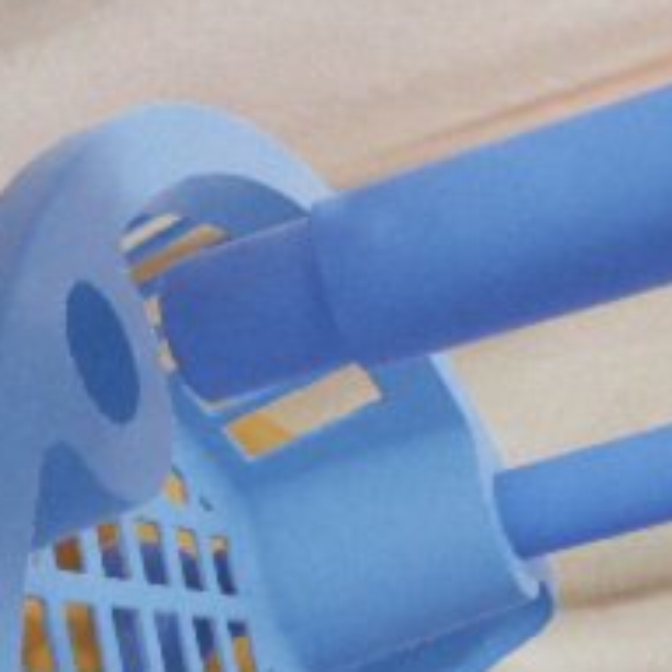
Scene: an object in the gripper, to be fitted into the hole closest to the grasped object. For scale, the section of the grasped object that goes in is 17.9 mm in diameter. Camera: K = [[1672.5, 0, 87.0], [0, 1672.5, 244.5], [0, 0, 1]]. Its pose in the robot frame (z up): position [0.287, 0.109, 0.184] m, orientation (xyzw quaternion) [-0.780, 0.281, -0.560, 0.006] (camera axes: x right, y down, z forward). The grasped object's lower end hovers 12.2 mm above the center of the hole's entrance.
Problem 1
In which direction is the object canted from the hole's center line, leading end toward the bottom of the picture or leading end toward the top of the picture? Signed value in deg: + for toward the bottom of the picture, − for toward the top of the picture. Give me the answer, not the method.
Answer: -1

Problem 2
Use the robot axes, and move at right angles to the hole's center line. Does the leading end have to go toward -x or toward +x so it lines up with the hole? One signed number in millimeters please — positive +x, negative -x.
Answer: 3

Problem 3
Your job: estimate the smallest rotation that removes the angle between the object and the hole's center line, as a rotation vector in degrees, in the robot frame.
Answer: [-2, -2, 0]

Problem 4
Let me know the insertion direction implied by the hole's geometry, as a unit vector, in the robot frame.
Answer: [0.00, 0.00, -1.00]

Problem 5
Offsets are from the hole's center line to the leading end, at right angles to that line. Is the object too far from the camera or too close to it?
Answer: Too close to the camera, by 3 mm.

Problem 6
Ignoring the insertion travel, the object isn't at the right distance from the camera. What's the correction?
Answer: Move it farther from the camera.

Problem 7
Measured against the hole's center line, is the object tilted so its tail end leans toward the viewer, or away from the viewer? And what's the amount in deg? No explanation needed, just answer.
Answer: away, 3°

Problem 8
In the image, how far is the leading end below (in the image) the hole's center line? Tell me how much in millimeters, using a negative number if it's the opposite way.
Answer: 1

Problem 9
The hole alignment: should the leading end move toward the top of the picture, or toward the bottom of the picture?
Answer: up

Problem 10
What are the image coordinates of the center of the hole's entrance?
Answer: x=103, y=352

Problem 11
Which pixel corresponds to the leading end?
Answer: x=185, y=335

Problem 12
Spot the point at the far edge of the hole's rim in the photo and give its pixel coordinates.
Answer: x=129, y=343

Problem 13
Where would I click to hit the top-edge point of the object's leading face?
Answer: x=162, y=264

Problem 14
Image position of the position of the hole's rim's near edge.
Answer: x=74, y=362

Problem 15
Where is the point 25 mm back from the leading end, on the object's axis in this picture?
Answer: x=382, y=274

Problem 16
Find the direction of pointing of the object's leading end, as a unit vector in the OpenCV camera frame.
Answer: [-0.89, 0.30, 0.33]

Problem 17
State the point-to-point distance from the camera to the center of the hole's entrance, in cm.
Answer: 21.0 cm

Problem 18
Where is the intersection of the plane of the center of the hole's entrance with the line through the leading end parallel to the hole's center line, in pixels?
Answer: x=97, y=365
